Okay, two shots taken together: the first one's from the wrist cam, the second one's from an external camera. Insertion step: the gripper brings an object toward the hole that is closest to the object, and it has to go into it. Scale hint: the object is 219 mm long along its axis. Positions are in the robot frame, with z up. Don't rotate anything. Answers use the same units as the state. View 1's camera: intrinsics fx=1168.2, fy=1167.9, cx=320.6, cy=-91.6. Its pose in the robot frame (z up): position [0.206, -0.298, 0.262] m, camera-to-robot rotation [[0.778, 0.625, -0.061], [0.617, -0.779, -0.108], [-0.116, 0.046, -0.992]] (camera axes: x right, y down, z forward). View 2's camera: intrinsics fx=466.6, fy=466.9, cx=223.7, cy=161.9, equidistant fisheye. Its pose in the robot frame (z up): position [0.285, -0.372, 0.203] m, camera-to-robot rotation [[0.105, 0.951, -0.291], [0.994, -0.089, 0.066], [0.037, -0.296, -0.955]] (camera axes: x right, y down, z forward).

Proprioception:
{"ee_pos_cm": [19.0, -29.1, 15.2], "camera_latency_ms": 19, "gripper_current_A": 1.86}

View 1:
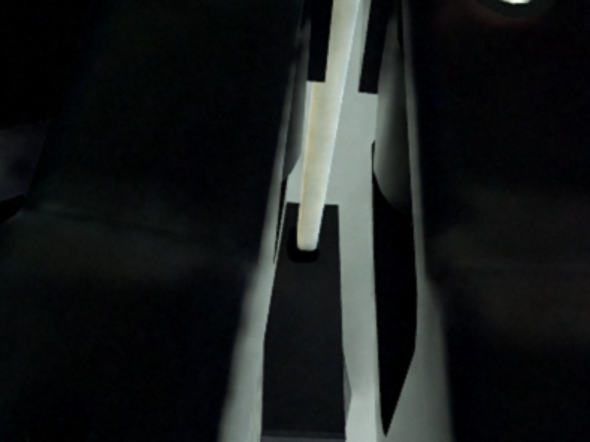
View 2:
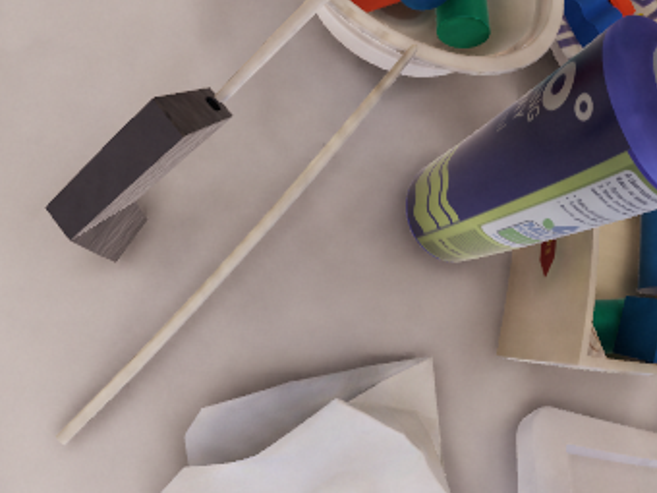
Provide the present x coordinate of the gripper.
19.0
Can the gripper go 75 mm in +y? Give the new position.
[19.0, -21.6, 15.2]
